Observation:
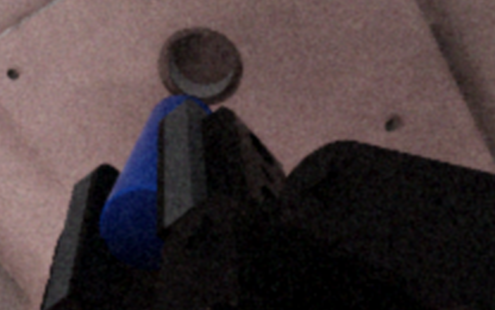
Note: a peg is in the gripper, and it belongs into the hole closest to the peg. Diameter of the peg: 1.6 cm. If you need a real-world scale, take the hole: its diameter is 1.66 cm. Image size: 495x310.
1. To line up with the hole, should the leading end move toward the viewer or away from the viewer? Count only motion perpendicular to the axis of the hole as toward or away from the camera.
Toward
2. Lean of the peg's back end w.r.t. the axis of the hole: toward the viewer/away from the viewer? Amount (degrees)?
8 degrees toward
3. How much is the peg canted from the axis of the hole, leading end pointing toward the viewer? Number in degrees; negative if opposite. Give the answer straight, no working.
-8
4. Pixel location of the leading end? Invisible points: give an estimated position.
[182, 126]
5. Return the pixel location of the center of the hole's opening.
[200, 68]
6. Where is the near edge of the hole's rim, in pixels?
[209, 39]
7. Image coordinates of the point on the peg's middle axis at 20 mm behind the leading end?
[170, 160]
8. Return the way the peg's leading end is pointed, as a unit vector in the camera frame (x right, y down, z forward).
[0.10, -0.35, 0.93]
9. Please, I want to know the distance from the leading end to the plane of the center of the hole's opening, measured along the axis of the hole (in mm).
27
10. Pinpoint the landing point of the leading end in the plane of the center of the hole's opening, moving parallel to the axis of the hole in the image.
[197, 79]
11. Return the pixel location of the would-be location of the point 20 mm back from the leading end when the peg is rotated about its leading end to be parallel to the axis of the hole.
[168, 171]
